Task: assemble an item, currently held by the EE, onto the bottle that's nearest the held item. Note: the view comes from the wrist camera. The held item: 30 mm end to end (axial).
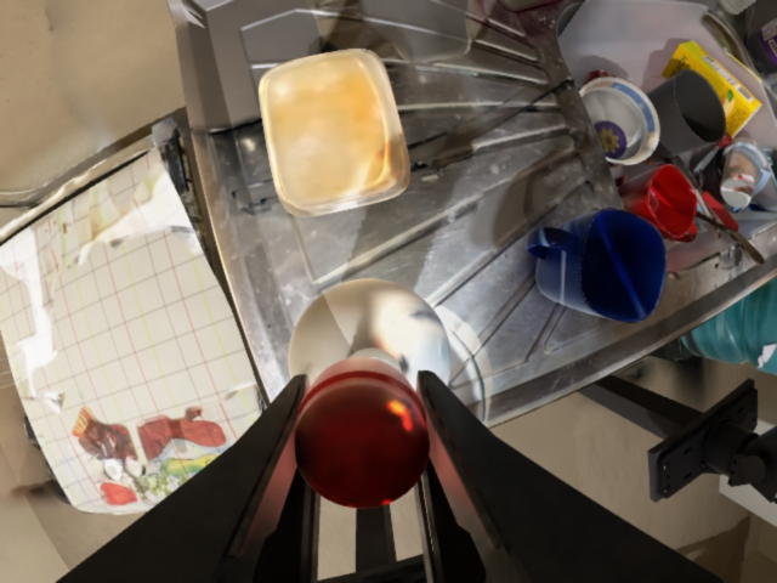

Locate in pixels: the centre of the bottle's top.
(372, 390)
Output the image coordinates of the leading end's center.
(361, 410)
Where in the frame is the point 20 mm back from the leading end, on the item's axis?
(362, 436)
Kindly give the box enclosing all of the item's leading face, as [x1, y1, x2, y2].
[306, 356, 416, 461]
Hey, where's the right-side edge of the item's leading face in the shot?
(416, 407)
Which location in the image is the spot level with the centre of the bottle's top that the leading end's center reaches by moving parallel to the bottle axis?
(361, 381)
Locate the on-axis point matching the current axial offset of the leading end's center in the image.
(375, 421)
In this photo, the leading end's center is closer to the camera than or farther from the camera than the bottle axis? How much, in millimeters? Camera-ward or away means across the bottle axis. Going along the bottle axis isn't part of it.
3 mm closer
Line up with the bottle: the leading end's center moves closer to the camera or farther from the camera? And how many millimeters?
3 mm farther
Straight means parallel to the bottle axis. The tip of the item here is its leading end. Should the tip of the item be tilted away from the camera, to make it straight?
No
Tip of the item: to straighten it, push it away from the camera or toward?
Toward
